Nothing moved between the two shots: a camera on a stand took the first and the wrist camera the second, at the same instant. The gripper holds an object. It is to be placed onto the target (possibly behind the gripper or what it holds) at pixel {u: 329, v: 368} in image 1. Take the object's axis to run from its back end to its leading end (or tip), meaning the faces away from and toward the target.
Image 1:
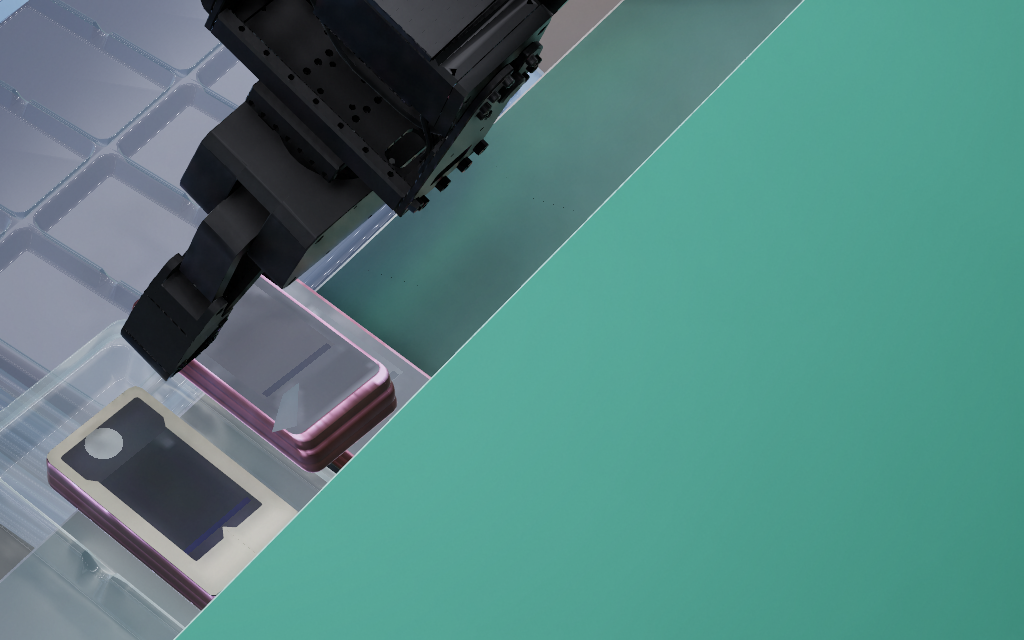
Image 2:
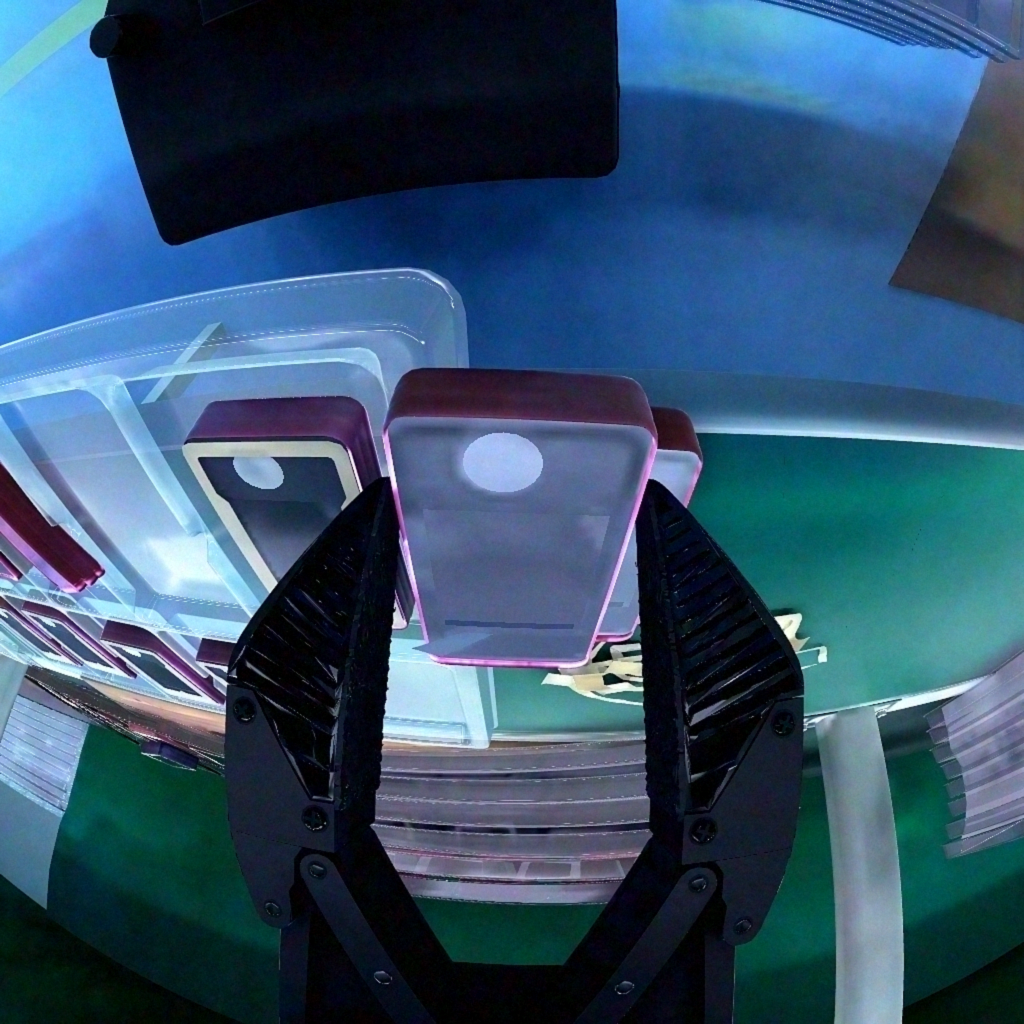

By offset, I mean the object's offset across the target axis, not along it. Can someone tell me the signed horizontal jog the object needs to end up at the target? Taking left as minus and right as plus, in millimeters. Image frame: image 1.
+26.7 mm

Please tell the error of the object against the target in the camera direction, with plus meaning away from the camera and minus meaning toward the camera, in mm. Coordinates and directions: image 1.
-3.2 mm

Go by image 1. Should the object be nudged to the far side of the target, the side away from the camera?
Yes

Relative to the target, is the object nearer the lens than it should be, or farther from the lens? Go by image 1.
Nearer

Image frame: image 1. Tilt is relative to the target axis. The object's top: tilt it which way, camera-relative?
Toward the camera.

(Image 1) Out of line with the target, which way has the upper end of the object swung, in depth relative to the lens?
Away from the lens

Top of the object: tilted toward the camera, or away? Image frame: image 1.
Away
